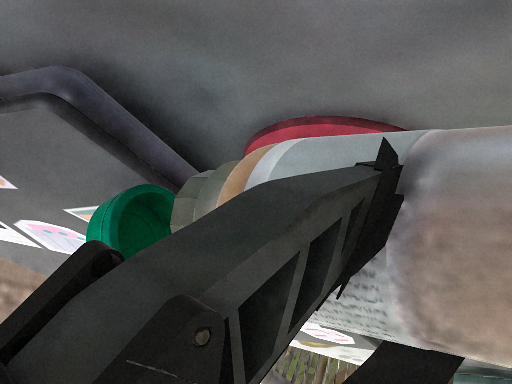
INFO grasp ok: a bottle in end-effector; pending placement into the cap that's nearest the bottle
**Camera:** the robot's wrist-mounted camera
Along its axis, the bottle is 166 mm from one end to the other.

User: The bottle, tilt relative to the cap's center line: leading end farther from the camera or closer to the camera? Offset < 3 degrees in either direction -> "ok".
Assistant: Farther

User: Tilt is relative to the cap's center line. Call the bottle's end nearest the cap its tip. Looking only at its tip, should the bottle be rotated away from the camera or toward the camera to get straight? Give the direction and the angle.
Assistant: Toward the camera, 5°

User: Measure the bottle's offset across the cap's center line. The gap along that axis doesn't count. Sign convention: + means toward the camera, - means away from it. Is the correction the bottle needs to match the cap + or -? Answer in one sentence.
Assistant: The correction is +.

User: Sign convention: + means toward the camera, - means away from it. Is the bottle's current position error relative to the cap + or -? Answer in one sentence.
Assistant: The error is -.

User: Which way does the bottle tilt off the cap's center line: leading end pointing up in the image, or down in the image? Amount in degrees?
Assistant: 14 degrees up

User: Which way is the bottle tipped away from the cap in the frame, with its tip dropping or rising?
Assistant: rising

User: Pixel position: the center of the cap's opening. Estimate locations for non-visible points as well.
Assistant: (157, 236)

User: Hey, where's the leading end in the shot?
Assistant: (209, 220)

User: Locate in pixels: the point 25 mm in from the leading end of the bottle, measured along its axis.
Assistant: (262, 224)

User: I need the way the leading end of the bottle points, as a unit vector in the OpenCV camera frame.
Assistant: [-0.73, -0.02, 0.68]

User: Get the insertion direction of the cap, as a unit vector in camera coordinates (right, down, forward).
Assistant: [-0.73, 0.24, 0.64]

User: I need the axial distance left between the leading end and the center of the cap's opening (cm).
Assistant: 2.30

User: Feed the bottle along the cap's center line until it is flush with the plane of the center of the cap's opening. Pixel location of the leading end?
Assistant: (168, 232)

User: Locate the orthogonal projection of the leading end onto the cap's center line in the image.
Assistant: (198, 224)
